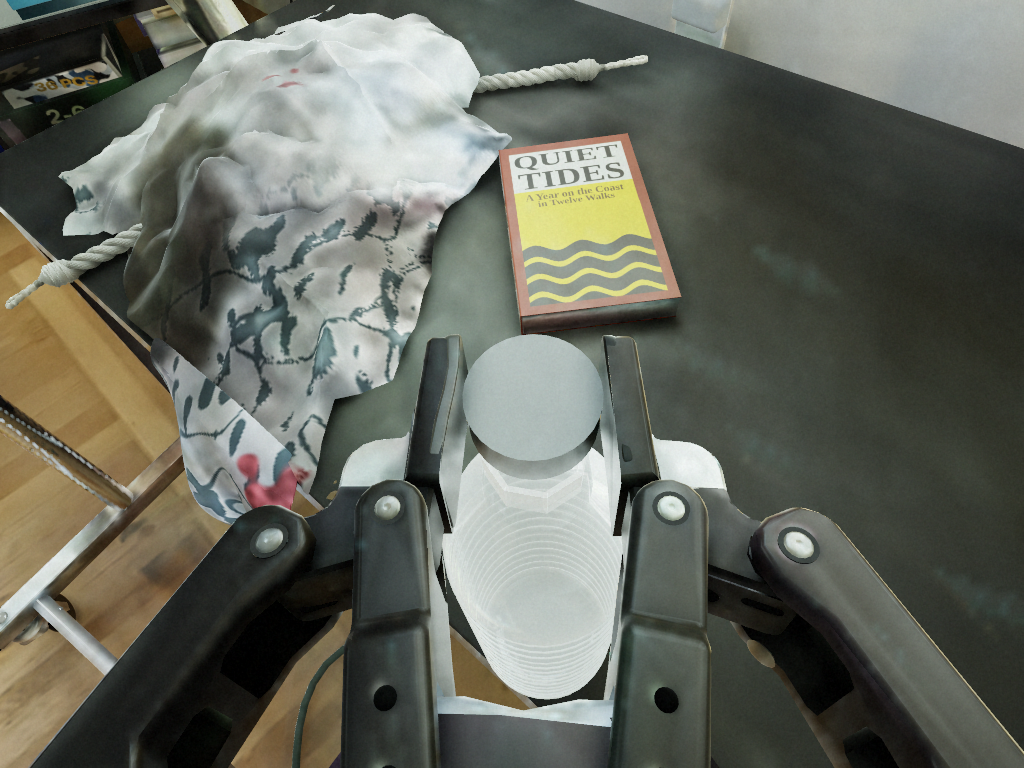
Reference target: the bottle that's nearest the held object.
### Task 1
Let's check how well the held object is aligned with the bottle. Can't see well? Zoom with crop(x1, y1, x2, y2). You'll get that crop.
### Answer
crop(350, 270, 610, 530)
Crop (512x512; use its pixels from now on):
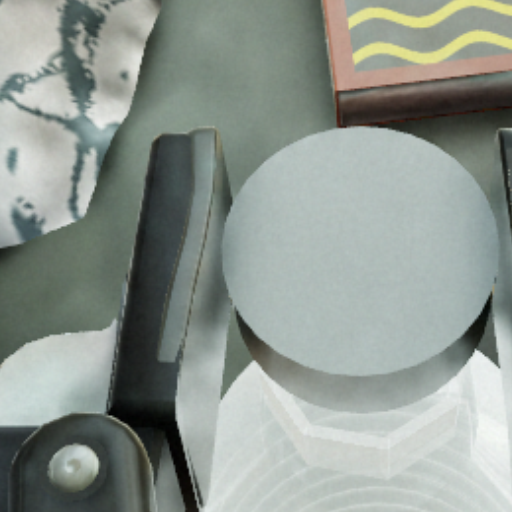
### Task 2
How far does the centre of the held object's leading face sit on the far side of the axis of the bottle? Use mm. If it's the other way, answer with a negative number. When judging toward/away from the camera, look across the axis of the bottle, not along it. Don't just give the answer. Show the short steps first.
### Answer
Bottom at (361, 290), bottle at (364, 351)
Gap along the axis ≈ 4.4 mm
Pushed straight on, it lands at (362, 309)
Its miss has a component of 42.2 px farther from the camera
Scale that way ≈ 7.51 px/mm
Offset = 42.2 / 7.51 = 5.6 mm
So: 5.6
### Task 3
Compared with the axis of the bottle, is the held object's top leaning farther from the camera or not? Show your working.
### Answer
Bottom at (361, 290)
10 mm back along its center line: (359, 252)
If it were straight, that would be at (359, 243)
The difference has a component of 8.8 px closer to the camera
At about 7.77 px/mm, that's 8.8 / 7.77 = 1.1 mm
Its top leans asin(1.1 / 10) = 6° that way, so its bottom points farther from the camera
So: No
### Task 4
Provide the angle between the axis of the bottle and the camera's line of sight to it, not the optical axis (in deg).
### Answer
28°
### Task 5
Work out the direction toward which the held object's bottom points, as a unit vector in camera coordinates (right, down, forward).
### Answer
[0.05, 0.46, 0.89]
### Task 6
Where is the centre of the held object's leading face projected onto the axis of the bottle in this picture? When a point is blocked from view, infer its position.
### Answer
(363, 333)
